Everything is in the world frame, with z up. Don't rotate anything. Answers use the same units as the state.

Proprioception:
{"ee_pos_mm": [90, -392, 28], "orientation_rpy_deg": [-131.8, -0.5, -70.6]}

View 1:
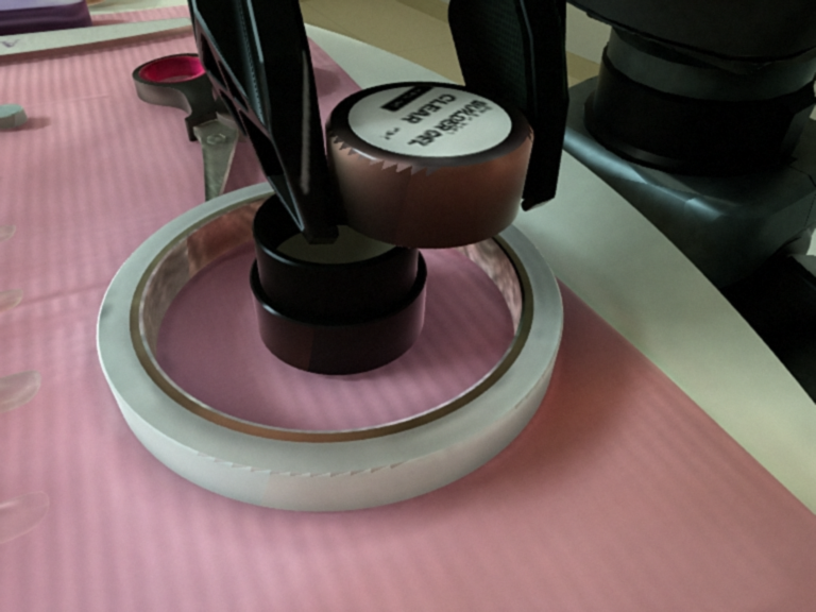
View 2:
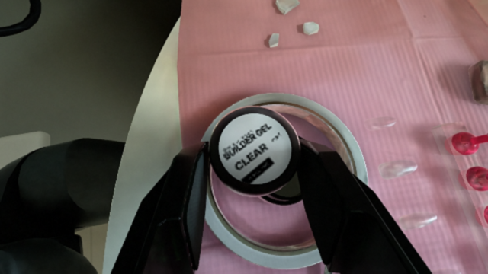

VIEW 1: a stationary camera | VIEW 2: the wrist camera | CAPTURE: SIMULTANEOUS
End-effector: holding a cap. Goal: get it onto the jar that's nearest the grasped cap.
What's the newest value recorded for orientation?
[-131.8, -0.5, -70.6]
